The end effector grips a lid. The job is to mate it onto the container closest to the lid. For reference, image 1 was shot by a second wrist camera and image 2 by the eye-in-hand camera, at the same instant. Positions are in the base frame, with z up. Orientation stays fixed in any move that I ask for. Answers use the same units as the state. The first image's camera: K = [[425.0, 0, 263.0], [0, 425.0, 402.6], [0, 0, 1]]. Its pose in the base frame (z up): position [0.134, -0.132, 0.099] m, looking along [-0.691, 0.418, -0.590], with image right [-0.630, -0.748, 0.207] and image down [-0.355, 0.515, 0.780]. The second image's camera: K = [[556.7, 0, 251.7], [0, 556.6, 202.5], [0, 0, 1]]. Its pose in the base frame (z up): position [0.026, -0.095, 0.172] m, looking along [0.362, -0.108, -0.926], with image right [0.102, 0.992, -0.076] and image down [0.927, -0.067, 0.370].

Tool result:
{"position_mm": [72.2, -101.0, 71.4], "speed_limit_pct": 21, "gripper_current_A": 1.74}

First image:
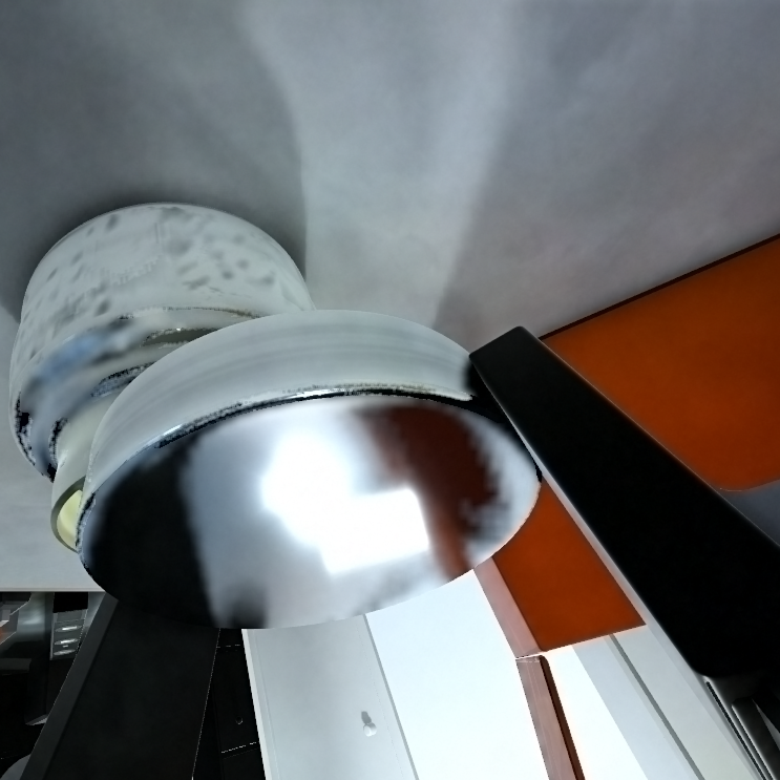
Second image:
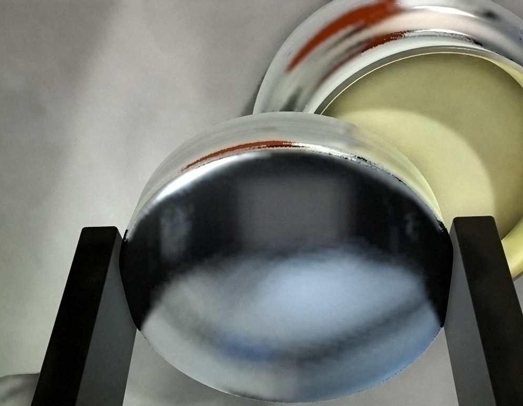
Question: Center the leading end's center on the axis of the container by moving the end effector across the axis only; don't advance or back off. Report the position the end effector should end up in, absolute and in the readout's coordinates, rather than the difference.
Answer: [63.7, -70.4, 71.4]
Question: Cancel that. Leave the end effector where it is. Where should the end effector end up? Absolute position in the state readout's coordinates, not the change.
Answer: [72.2, -101.0, 71.4]
